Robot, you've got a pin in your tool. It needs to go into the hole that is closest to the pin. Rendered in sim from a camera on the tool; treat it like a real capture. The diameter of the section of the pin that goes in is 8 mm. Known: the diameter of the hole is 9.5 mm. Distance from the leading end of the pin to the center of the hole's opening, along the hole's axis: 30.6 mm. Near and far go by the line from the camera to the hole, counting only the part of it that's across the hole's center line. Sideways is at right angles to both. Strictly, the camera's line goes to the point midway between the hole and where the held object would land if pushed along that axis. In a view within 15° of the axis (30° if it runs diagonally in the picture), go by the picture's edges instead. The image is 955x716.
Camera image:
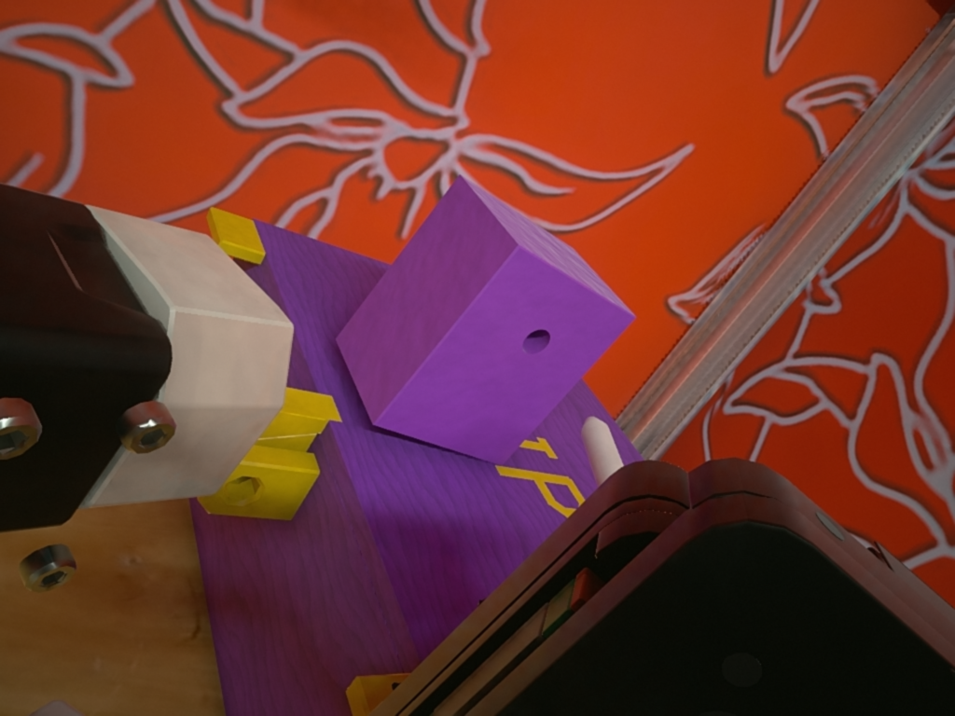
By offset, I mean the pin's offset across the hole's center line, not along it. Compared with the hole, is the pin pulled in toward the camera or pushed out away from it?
Pushed out
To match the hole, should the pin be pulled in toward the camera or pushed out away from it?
Pulled in
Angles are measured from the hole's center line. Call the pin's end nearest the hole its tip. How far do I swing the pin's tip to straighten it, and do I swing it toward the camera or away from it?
23°, toward the camera
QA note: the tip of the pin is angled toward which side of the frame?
Right
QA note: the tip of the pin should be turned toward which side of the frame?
Left
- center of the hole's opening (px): (536, 341)
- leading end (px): (591, 421)
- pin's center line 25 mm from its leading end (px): (609, 471)
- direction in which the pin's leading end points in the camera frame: [-0.05, -0.44, 0.89]
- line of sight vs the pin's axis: 33 degrees
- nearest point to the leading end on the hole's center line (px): (584, 407)
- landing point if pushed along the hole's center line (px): (543, 356)
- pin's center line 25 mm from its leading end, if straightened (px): (637, 484)
